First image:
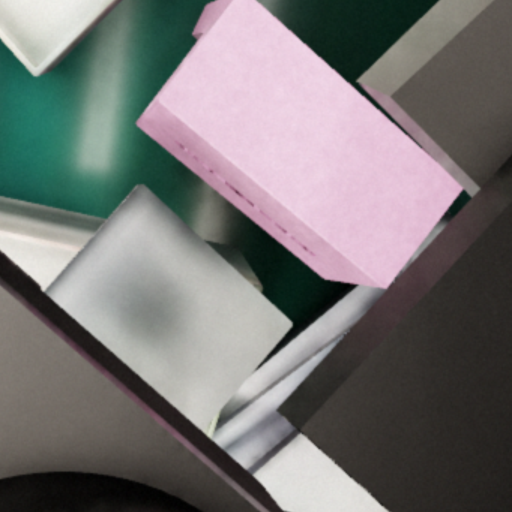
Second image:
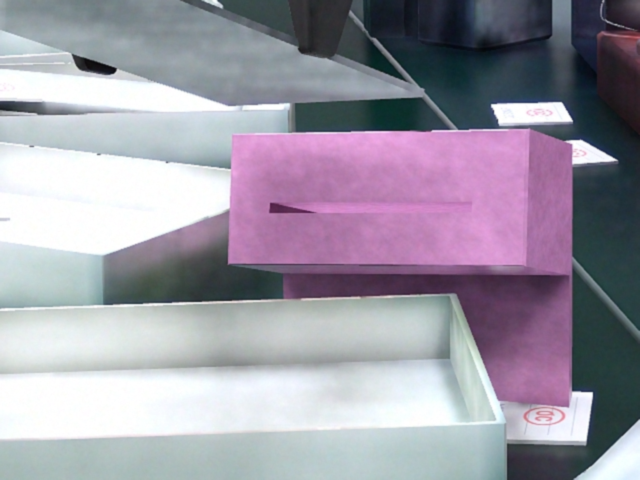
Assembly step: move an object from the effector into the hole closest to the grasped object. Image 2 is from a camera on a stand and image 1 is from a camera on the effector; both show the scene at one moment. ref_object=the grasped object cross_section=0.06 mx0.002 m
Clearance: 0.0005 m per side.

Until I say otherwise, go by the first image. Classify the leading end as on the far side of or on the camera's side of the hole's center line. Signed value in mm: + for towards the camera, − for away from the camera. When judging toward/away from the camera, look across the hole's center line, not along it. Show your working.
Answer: The first image: leading end at (218, 254), hole at (246, 199)
The second image: leading end at (325, 98), hole at (369, 207)
Let g be the gap along the axis, d the offset away from the first image's camera, and s the offset to the right in the first image
s ≈ 3.3 mm
In the first image it looks 16.5 mm out along the axis: 0.97 g + 0.25 d = 16.5
In the second image it looks -26.2 mm across the axis (down is positive): 0.89 d - 0.45 s = -26.2
Solving: g = 24.2 mm, d = -27.8 mm
So: 27.8
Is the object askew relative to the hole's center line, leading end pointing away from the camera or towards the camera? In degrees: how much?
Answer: Away, 3°
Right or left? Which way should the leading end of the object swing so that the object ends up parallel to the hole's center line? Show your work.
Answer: Leading end at (218, 254)
30 mm back along its center line: (148, 335)
If it were straight, that would be at (153, 339)
The difference has a component of 6.6 px left
At about 3.58 px/mm, that's 6.6 / 3.58 = 1.8 mm
Its rear end leans asin(1.8 / 30) = 3° that way, so its leading end points right
So: Left
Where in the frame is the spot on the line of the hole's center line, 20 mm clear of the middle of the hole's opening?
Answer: (209, 248)
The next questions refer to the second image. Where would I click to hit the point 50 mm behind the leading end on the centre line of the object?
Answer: (235, 65)
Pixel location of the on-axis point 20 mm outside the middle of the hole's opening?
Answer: (341, 201)
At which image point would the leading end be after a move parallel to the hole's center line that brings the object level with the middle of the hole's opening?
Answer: (359, 109)
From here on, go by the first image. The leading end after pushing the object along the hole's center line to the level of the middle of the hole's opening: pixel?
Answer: (270, 185)
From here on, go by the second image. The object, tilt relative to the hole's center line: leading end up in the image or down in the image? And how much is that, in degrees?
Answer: Down, 1°
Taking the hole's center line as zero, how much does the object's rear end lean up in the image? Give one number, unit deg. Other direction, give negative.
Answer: 1
